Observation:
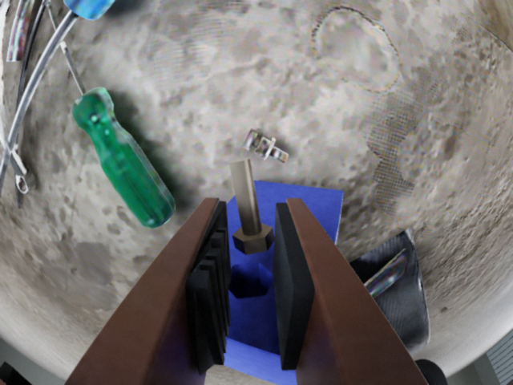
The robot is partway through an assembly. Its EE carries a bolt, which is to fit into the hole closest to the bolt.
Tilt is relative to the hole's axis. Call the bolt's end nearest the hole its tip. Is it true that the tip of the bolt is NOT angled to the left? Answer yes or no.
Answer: yes
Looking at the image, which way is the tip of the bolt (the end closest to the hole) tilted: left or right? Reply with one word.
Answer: right
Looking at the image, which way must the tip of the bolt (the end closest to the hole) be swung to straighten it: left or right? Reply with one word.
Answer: left
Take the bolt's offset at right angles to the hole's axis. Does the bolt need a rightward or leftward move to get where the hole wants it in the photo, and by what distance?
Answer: Leftward, 3.7 mm
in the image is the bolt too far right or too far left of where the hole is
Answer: too far right
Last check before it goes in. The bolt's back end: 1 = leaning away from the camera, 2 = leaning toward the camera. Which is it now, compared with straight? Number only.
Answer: 1
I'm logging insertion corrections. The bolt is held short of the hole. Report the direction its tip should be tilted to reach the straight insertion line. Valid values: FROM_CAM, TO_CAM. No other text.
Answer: FROM_CAM
